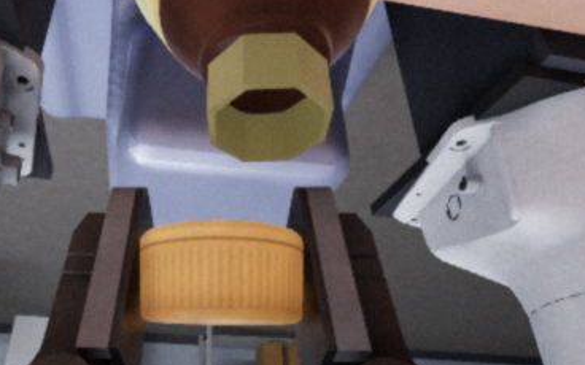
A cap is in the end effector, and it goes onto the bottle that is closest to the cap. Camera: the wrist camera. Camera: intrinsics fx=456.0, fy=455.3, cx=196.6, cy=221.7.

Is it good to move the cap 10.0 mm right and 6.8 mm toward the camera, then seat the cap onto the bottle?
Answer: No. Tilt the cap's back end 13° toward the camera, pivoting on its leading end. Then make that move, and push it straight on.
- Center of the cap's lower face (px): (220, 238)
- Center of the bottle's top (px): (267, 127)
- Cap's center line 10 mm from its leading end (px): (220, 288)
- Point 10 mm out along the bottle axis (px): (270, 167)
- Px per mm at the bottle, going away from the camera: 3.1
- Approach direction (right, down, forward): [0.03, -0.89, 0.46]
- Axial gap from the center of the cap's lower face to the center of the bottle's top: 21.9 mm
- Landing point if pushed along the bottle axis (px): (221, 148)
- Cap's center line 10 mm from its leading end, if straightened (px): (220, 286)
